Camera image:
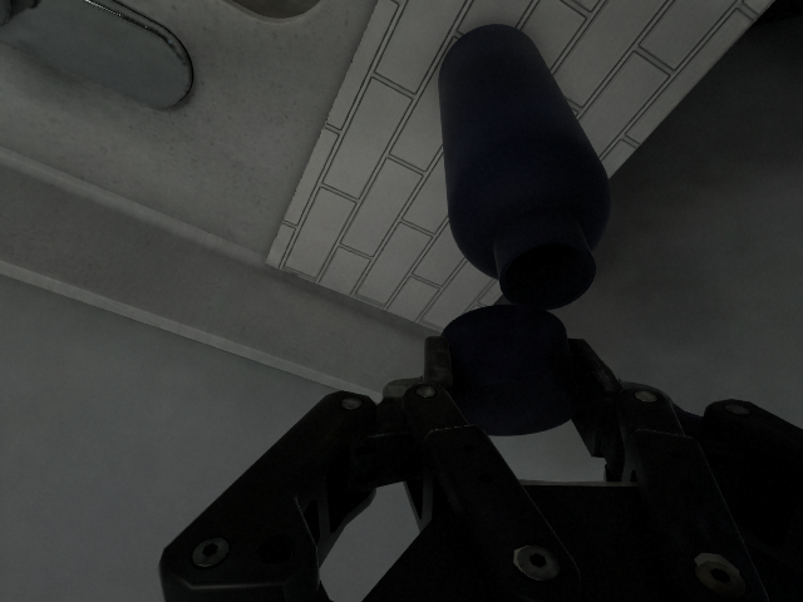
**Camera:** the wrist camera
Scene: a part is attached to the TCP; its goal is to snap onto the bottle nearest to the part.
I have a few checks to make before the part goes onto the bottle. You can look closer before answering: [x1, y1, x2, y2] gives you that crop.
[340, 160, 700, 520]
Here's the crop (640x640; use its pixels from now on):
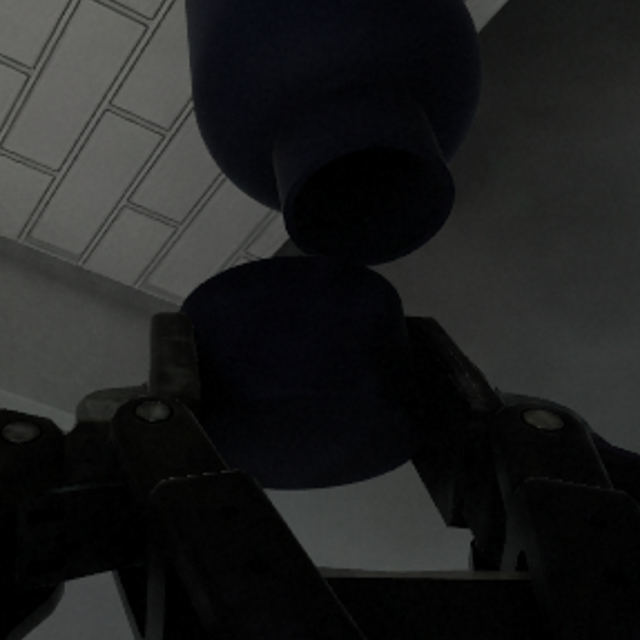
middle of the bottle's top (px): (367, 207)
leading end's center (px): (287, 315)
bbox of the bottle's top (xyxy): [284, 139, 454, 267]
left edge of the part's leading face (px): (180, 330)
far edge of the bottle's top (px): (378, 265)
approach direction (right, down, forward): [0.02, -0.69, 0.73]
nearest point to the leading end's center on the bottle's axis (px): (399, 314)
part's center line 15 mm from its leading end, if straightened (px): (297, 377)
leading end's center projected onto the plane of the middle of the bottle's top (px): (269, 209)
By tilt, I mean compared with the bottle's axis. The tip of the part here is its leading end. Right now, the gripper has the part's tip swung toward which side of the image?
Right
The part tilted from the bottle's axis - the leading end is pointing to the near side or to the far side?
near side
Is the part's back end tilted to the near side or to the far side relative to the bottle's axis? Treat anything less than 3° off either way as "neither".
far side
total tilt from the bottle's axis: 11.2°
